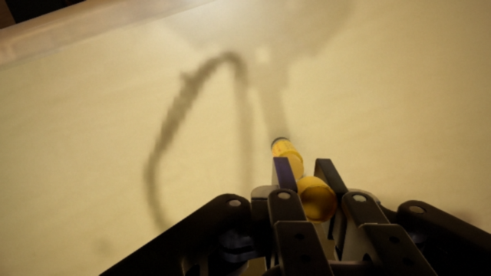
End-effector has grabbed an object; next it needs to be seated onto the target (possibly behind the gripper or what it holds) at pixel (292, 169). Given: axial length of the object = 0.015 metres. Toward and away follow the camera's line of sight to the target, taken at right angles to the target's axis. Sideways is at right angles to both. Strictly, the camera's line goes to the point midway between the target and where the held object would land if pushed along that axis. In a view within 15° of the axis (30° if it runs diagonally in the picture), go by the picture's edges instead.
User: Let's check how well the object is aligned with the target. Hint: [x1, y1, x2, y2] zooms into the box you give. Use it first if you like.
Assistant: [250, 130, 350, 230]
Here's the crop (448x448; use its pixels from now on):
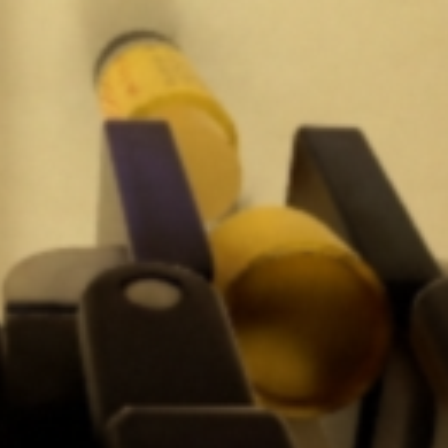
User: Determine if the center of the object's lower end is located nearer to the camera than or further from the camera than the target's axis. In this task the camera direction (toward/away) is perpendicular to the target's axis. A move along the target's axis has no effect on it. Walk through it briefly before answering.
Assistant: Leading end at (269, 285), target at (191, 176)
Gap along the axis ≈ 29.7 mm
Pushed straight on, it lands at (224, 204)
Its miss has a component of 39.9 px further from the camera
Scale that way ≈ 8.58 px/mm
Offset = 39.9 / 8.58 = 4.7 mm
Answer: Further
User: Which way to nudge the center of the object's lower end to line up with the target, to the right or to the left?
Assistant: Left
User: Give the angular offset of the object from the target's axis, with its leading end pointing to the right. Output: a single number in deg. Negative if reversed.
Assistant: -3
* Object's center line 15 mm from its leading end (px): (304, 330)
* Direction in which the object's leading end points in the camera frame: [-0.01, -0.09, 1.00]
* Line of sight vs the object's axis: 18°
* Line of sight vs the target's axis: 15°
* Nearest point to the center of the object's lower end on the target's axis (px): (228, 251)
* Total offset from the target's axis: 5.0 mm
